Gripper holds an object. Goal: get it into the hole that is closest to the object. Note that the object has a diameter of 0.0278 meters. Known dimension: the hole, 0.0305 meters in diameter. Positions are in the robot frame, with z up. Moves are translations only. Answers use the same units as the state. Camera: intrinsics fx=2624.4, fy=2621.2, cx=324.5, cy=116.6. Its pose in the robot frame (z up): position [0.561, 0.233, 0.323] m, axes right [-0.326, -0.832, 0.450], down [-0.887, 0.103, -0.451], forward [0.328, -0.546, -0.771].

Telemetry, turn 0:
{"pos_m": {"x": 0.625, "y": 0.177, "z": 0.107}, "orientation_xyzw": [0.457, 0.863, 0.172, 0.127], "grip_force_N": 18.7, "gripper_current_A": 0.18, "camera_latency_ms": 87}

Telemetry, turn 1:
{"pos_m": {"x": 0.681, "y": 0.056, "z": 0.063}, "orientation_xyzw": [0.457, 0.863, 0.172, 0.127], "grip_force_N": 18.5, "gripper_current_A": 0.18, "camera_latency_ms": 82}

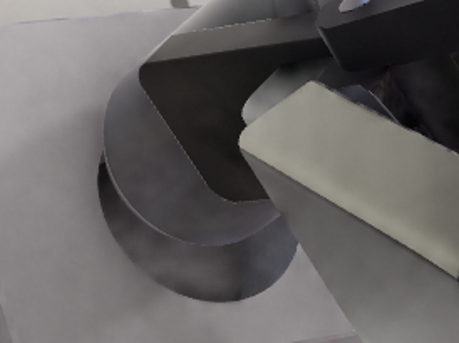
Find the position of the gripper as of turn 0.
{"x": 0.625, "y": 0.177, "z": 0.107}
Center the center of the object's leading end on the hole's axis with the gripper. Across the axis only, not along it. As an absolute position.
{"x": 0.676, "y": 0.054, "z": 0.063}
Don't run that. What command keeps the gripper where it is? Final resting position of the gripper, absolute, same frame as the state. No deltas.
{"x": 0.681, "y": 0.056, "z": 0.063}
